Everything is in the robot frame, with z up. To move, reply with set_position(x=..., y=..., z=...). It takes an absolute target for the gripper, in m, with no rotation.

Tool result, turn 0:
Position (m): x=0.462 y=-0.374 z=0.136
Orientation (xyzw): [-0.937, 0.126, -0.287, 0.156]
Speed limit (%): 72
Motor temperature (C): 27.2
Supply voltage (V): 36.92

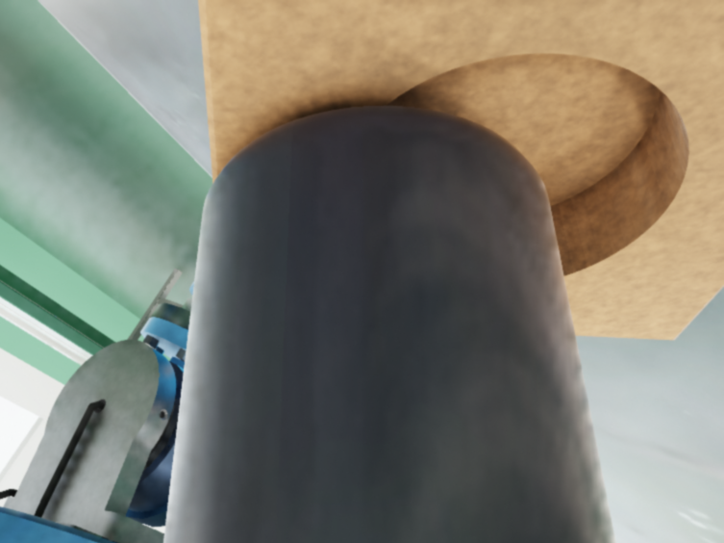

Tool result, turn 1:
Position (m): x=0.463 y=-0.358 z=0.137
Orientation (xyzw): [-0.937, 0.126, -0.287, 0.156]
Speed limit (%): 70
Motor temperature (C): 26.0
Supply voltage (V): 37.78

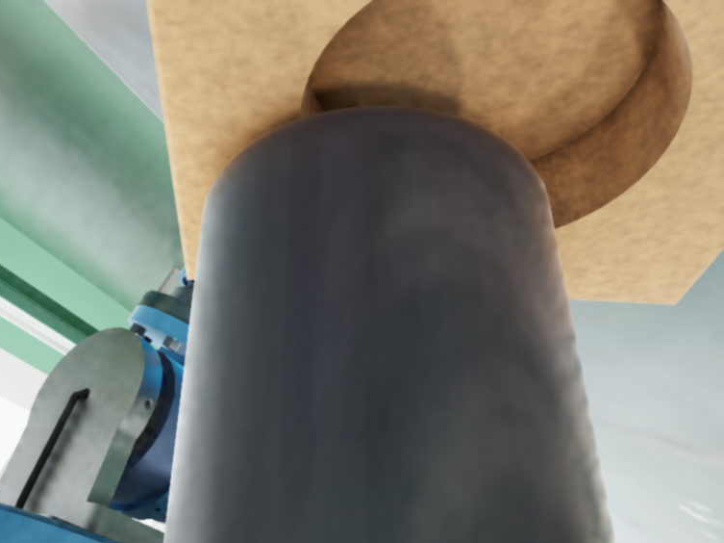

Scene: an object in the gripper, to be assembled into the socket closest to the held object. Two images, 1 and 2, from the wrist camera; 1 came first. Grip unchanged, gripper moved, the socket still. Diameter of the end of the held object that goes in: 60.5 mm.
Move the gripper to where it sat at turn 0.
set_position(x=0.462, y=-0.374, z=0.136)
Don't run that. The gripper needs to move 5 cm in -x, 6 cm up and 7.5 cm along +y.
set_position(x=0.413, y=-0.283, z=0.197)
